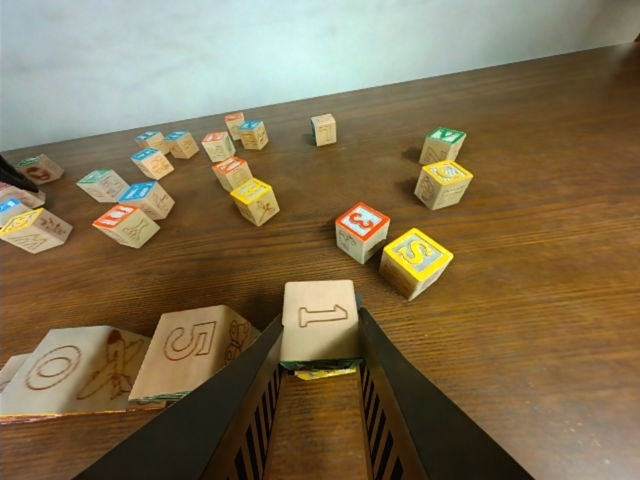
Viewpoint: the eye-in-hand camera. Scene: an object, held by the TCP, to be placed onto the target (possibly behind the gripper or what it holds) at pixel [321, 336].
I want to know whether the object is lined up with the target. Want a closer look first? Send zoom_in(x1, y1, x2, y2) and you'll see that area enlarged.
zoom_in(260, 290, 410, 440)
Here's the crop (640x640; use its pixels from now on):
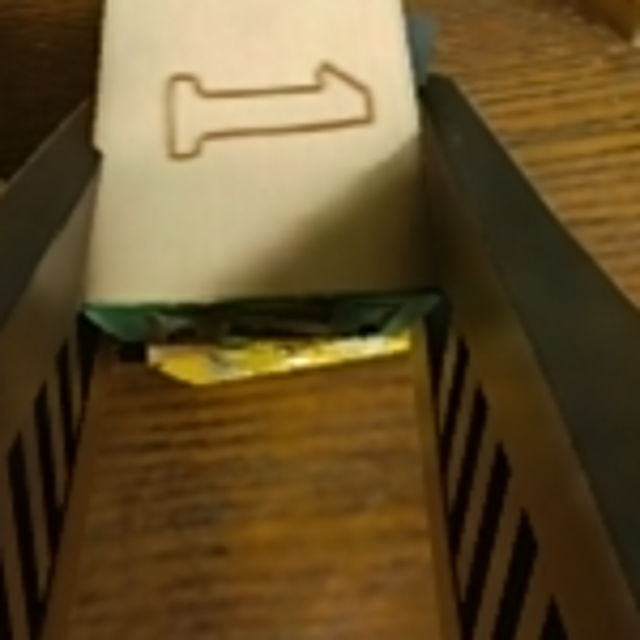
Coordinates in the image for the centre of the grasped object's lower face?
(259, 192)
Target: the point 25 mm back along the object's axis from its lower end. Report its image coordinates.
(256, 125)
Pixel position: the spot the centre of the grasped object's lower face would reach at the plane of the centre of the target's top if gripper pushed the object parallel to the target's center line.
(262, 199)
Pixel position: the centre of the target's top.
(264, 197)
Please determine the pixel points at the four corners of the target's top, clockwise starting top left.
(137, 94), (359, 56), (417, 321), (148, 367)
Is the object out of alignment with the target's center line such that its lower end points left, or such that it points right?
left
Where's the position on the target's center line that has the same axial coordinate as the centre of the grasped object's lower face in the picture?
(261, 190)
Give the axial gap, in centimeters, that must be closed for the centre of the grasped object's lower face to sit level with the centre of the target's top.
Unclear when looking along the axis: roughly 0.00 to 0.80 cm. A look from the side would settle it.
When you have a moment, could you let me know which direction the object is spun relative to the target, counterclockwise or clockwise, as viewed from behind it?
Clockwise
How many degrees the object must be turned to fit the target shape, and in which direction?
6° counterclockwise
